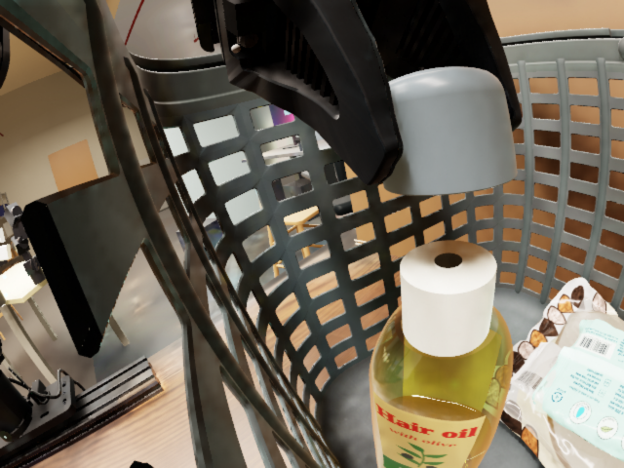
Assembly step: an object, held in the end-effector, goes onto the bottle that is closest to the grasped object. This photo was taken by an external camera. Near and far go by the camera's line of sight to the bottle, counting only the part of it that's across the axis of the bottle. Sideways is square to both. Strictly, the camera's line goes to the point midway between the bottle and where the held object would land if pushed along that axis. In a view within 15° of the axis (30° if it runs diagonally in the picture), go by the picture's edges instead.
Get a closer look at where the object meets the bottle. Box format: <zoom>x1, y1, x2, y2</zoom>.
<zoom>250, 20, 600, 370</zoom>
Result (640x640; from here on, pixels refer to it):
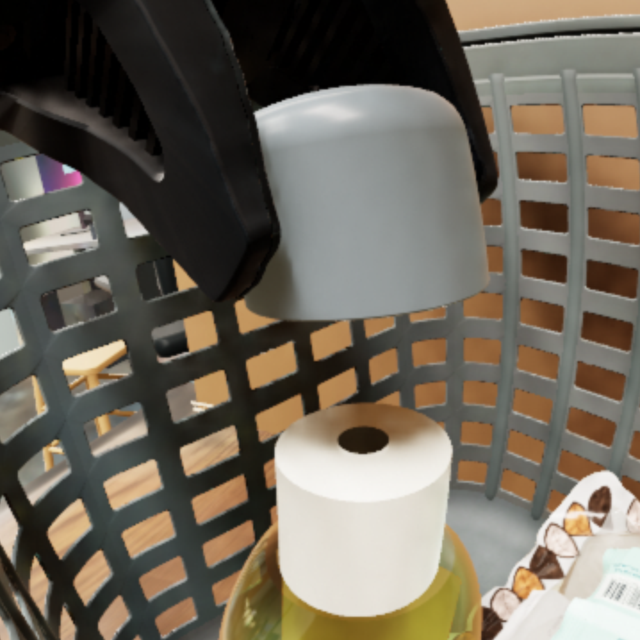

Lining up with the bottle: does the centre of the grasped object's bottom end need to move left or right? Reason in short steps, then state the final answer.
Leading end at [366, 287], bottle at [363, 439]
Gap along the axis ≈ 22.8 mm
Pushed straight on, it lands at [371, 435]
Its miss has a component of 7.8 px right
Scale that way ≈ 6.4 px/mm
Offset = 7.8 / 6.4 = 1.2 mm
Final answer: left

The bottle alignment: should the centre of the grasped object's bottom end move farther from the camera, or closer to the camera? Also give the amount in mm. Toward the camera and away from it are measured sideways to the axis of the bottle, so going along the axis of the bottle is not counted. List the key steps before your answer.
Leading end at [366, 287], bottle at [363, 439]
Gap along the axis ≈ 22.8 mm
Pushed straight on, it lands at [371, 435]
Its miss has a component of 4.0 px farther from the camera
Scale that way ≈ 3.4 px/mm
Offset = 4.0 / 3.4 = 1.2 mm
Final answer: closer, 1.2 mm

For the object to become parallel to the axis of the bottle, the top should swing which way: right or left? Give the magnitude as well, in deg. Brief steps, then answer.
Leading end at [366, 287]
20 mm back along its center line: [340, 138]
If it were straight, that would be at [348, 137]
The difference has a component of 7.9 px left
At about 7.54 px/mm, that's 7.9 / 7.54 = 1.0 mm
Its top leans asin(1.0 / 20) = 3° that way, so its leading end points right
Final answer: right, 3 degrees

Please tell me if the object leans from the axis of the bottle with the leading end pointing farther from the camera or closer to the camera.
closer

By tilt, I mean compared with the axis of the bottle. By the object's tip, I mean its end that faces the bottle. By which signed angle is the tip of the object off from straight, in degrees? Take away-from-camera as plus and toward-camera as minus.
-3°
